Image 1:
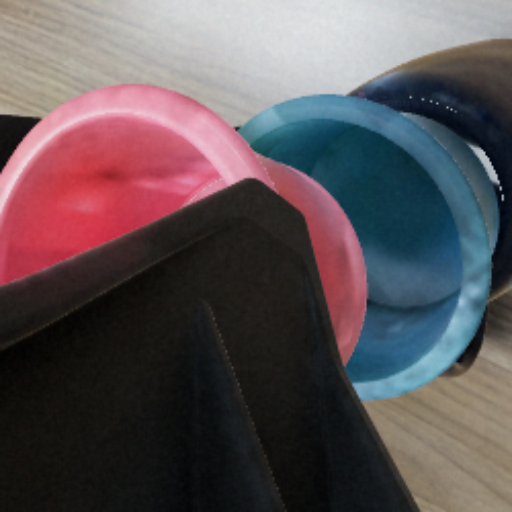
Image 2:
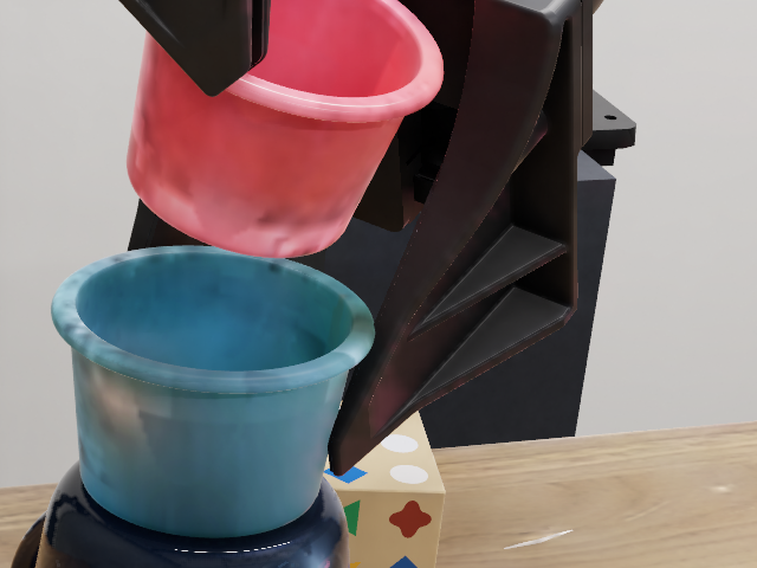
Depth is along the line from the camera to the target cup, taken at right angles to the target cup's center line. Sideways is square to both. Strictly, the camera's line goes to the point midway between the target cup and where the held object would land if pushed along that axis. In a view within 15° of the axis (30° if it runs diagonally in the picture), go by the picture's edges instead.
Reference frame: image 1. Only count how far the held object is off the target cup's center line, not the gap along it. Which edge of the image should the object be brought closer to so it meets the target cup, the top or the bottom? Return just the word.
bottom
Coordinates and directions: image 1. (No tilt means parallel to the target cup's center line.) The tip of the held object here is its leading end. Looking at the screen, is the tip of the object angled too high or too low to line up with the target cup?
Too low
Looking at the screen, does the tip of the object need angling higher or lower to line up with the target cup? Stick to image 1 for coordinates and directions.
Higher
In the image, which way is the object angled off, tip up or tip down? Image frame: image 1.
Tip down
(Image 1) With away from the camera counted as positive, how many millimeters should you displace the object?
-2 mm
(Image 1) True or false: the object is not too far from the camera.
False
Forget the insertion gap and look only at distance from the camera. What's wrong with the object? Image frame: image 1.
Too far from the camera.
